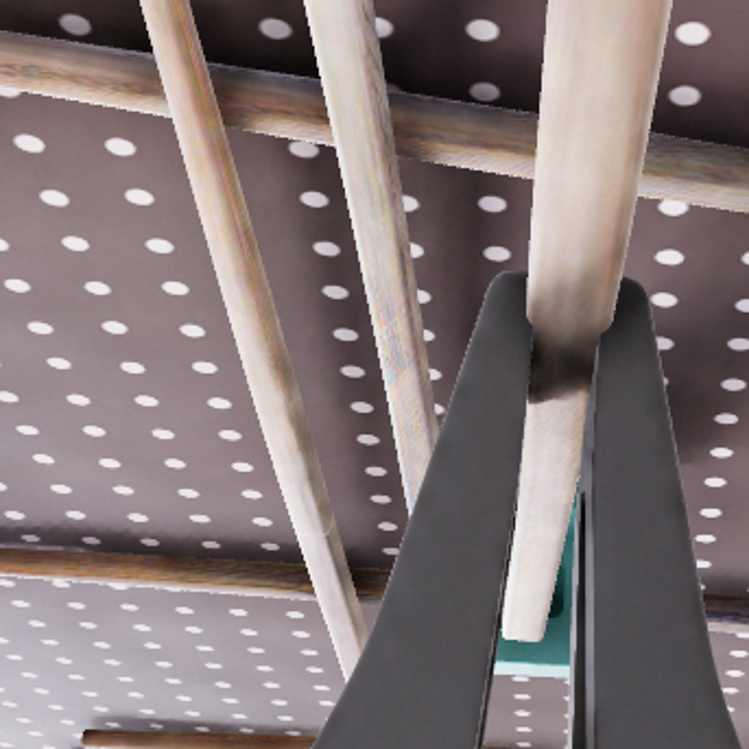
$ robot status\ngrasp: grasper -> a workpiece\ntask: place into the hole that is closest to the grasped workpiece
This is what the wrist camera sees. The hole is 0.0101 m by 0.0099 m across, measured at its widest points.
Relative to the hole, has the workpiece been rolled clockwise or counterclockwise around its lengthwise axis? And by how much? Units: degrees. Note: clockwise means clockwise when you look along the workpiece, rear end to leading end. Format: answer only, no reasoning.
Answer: clockwise, 1.8°

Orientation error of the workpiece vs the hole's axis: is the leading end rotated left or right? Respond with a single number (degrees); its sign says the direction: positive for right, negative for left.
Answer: -3.6

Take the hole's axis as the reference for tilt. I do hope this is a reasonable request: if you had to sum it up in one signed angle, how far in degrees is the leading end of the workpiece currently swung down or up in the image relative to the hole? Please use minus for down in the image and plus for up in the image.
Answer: -4.8°

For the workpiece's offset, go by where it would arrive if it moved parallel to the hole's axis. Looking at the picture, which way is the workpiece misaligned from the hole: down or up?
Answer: Down

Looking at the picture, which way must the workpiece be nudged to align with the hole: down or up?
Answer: Up
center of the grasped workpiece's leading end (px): [523, 619]
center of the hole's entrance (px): [532, 583]
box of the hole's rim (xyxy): [499, 548, 566, 618]
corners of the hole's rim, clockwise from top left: [503, 548], [566, 551], [562, 618], [499, 615]
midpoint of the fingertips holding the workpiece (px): [568, 294]
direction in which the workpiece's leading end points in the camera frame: [-0.05, 0.46, 0.88]
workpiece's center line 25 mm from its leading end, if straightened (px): [516, 601]
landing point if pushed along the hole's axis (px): [524, 620]
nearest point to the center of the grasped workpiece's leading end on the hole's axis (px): [532, 582]
